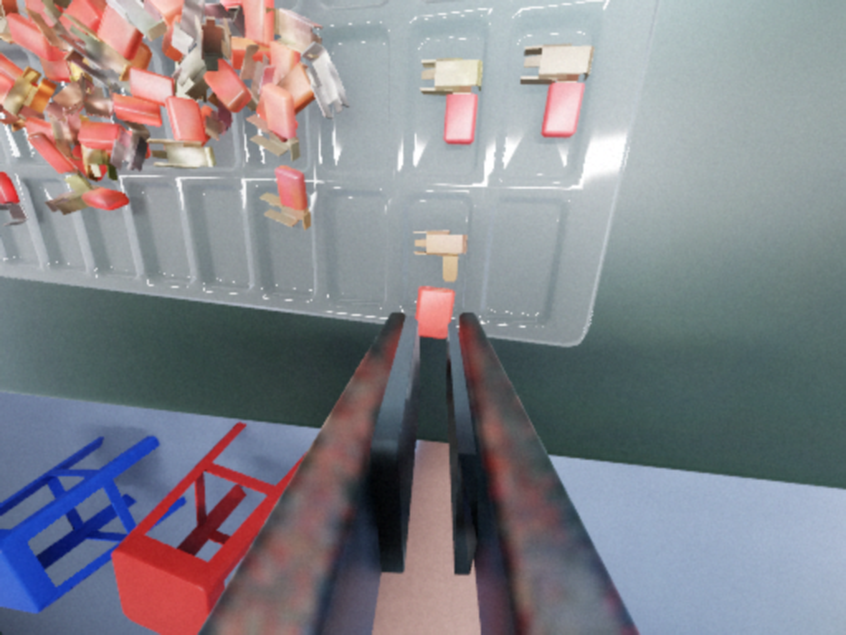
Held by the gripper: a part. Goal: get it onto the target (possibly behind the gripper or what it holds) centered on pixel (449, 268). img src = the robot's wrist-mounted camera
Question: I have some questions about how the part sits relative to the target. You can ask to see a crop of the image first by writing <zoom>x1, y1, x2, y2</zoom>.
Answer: <zoom>330, 220, 500, 390</zoom>
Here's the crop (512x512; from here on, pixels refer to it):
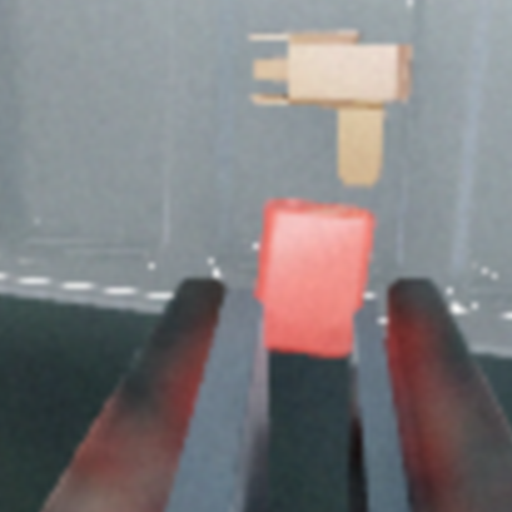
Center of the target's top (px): (359, 147)
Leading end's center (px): (311, 269)
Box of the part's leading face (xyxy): [253, 193, 372, 341]
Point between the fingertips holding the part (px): (307, 409)
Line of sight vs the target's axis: 12°
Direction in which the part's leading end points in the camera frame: [0.05, -0.32, 0.94]
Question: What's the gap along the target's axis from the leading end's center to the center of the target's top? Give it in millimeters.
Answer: Unclear when looking along the axis: about 19 to 30 mm. A side view would help.
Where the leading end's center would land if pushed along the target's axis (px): (357, 203)
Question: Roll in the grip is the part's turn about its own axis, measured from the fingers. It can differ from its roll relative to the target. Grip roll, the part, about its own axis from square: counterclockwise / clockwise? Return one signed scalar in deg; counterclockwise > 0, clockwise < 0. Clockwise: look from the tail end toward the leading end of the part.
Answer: -7
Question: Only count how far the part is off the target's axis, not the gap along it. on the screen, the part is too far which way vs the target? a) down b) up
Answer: a
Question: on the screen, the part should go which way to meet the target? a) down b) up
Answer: b
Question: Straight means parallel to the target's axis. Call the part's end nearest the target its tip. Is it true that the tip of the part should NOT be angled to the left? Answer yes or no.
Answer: yes
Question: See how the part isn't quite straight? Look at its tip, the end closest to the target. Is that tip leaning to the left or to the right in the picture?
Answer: Left
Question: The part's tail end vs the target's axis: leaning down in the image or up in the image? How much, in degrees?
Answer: Down, 2°
